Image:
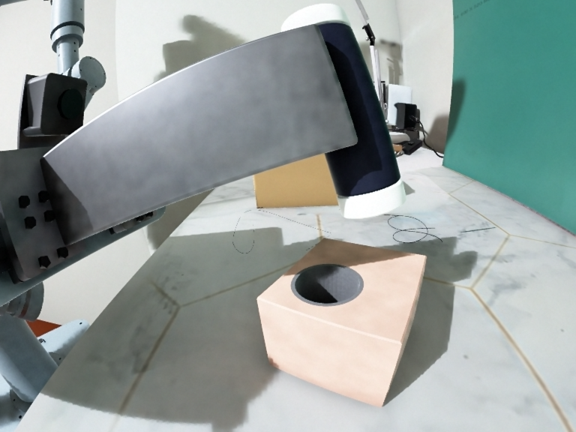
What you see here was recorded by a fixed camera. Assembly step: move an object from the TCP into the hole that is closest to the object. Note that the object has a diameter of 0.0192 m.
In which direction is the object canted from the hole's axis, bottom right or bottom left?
Right
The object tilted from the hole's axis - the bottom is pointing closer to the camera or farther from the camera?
Closer
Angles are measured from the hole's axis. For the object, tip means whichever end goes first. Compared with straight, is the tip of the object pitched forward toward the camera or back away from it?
The tip is pitched forward toward the camera.
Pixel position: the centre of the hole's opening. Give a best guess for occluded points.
[327, 282]
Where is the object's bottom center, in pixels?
[374, 207]
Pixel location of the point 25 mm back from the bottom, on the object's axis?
[349, 120]
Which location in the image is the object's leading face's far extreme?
[372, 199]
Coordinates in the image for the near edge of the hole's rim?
[323, 303]
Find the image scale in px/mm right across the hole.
3.1
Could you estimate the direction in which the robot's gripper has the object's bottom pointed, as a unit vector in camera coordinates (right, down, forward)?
[0.30, 0.93, 0.20]
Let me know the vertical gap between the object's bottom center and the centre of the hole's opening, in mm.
24.7
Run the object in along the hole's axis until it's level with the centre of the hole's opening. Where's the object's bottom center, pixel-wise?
[369, 279]
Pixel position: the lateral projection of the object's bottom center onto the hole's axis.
[325, 209]
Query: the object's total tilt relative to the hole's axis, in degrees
16
